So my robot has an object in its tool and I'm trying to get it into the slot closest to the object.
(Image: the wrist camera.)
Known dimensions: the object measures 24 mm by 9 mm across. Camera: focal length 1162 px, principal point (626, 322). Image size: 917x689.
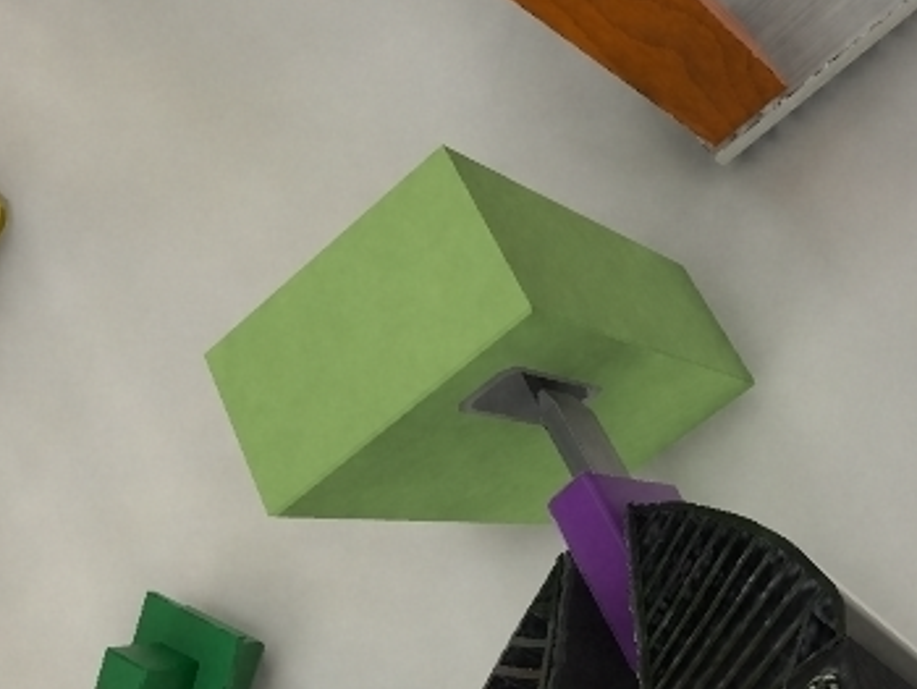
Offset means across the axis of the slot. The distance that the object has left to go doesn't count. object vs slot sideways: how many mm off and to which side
3 mm, right
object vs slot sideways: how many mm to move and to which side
3 mm, left
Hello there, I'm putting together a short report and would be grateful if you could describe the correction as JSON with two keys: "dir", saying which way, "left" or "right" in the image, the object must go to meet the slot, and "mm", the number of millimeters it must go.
{"dir": "left", "mm": 3}
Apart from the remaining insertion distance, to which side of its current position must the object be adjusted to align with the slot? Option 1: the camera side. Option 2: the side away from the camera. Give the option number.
2
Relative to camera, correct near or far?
Far
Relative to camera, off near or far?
Near
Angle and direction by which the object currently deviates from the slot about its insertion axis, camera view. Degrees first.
3° counterclockwise
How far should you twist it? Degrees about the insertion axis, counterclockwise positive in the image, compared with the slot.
-3
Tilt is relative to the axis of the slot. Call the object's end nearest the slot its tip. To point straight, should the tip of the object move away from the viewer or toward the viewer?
toward
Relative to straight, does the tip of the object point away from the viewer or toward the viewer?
away
